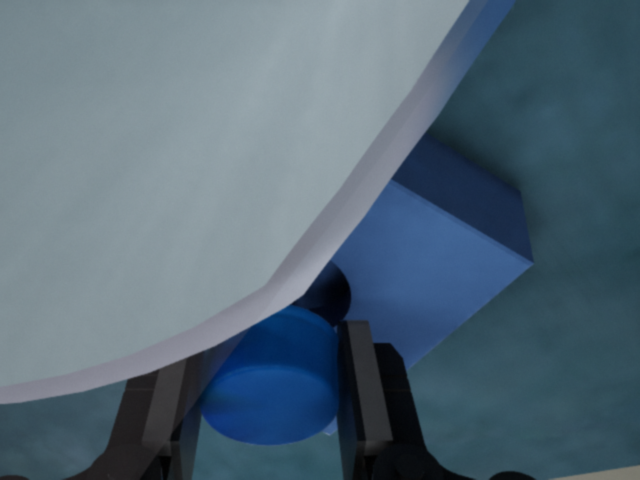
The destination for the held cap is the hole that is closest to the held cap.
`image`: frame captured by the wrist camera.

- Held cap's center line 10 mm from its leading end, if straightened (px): x=262, y=380
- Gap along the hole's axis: 16.2 mm
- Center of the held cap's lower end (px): x=271, y=347
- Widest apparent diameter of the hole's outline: 133 px
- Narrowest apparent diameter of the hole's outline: 93 px
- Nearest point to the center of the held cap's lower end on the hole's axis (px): x=272, y=339
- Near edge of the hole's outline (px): x=298, y=242
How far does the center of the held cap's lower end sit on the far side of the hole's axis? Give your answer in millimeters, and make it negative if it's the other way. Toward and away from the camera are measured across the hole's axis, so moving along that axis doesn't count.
2.8
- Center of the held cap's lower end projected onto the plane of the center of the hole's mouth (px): x=284, y=299
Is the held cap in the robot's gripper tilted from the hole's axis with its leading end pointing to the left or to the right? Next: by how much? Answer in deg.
Left, 10°
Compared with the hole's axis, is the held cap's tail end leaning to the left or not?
No
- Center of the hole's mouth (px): x=285, y=291
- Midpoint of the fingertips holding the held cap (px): x=270, y=366
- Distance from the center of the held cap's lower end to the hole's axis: 2.8 mm
